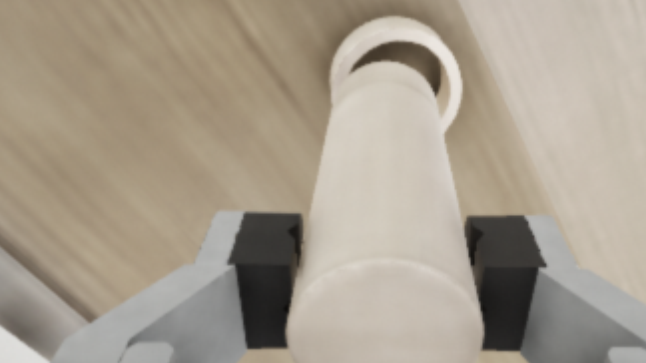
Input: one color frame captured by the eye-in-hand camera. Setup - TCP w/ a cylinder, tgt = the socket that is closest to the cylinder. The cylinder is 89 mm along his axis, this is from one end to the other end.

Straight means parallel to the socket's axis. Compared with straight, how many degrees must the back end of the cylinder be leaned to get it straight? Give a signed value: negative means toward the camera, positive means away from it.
+2°
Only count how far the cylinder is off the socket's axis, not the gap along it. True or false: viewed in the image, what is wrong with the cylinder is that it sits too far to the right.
False
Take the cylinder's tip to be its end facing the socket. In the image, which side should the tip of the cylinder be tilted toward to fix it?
Left
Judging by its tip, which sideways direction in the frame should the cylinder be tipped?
Left
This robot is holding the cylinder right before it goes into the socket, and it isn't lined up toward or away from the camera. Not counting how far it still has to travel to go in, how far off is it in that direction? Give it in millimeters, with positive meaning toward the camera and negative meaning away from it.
+2.4 mm
